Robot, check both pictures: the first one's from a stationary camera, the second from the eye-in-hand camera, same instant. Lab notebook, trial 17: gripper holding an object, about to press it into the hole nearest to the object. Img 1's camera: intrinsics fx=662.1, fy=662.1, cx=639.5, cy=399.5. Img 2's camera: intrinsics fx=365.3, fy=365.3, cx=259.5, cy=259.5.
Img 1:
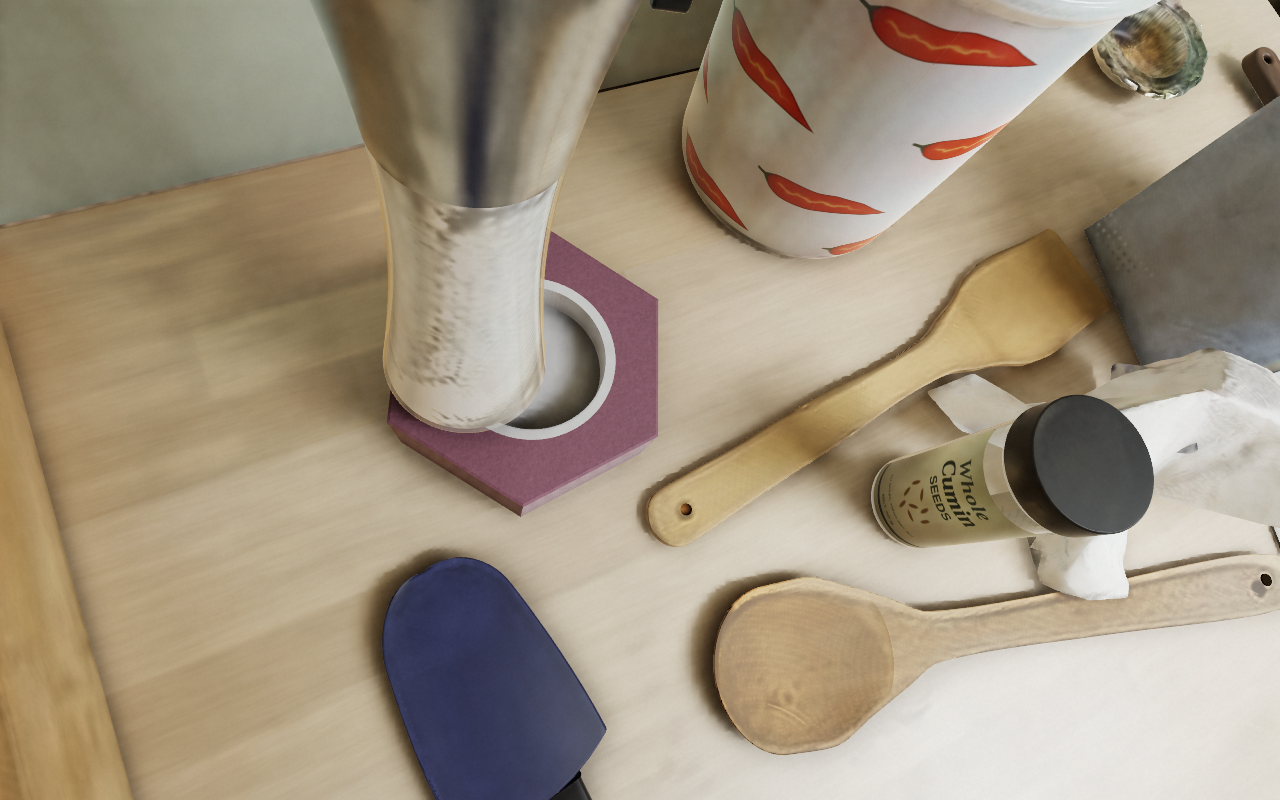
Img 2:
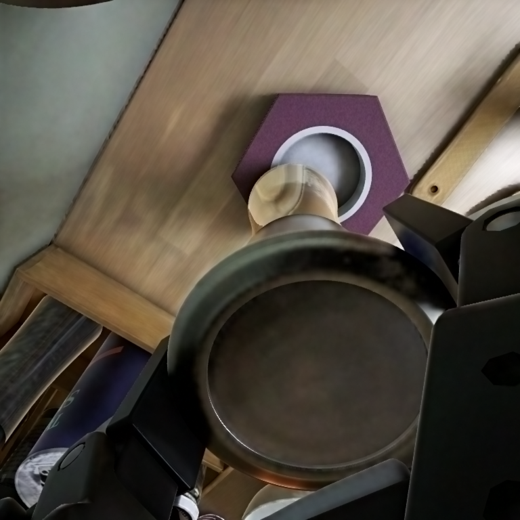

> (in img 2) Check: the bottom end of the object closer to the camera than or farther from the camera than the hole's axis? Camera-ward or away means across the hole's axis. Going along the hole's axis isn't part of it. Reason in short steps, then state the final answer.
Img 2: leading end at (292, 208), hole at (320, 179)
Img 1: leading end at (466, 359), hole at (531, 356)
Let g be the gap along the axis, d the offset away from img 2's camera, and s the offset to the right in img 2
s ≈ -23.2 mm
In img 2 it looks 10.2 mm out along the axis: 0.25 g + 0.95 d + 0.17 s = 10.2
In img 1 it looks -4.6 mm out along the axis: 0.33 g - 0.93 d - 0.14 s = -4.6
Solving: g = 10.4 mm, d = 12.1 mm
So: Farther

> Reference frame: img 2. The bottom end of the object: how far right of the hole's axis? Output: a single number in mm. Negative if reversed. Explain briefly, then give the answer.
Leading end at (292, 208), hole at (320, 179)
Gap along the axis ≈ 10.3 mm
Pushed straight in, it lands at (291, 204)
Its miss has a component of 33.1 px left
Scale that way ≈ 1.42 px/mm
Offset = 33.1 / 1.42 = 23.3 mm
So: -23.3

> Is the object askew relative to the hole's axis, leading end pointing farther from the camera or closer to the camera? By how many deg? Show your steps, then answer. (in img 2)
Leading end at (292, 208)
50 mm back along its center line: (294, 225)
If it were straight, that would be at (295, 235)
The difference has a component of 9.0 px closer to the camera
At about 1.64 px/mm, that's 9.0 / 1.64 = 5.5 mm
Its tail end leans asin(5.5 / 50) = 6° that way, so its leading end points farther from the camera
So: Farther, 6°

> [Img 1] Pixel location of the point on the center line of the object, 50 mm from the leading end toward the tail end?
(467, 295)

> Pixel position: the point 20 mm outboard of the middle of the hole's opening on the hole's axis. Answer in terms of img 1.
(533, 339)

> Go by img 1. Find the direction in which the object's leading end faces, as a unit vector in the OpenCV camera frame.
[-0.24, 0.36, 0.90]

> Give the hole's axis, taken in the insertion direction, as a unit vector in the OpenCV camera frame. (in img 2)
[0.05, -0.43, 0.90]

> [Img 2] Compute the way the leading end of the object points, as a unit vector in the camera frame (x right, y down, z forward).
[0.06, -0.33, 0.94]

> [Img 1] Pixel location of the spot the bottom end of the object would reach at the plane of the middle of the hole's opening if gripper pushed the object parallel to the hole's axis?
(468, 367)

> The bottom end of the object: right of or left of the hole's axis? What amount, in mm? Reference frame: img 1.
Left, 25.7 mm

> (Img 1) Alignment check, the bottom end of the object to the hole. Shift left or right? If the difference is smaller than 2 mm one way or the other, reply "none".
Right
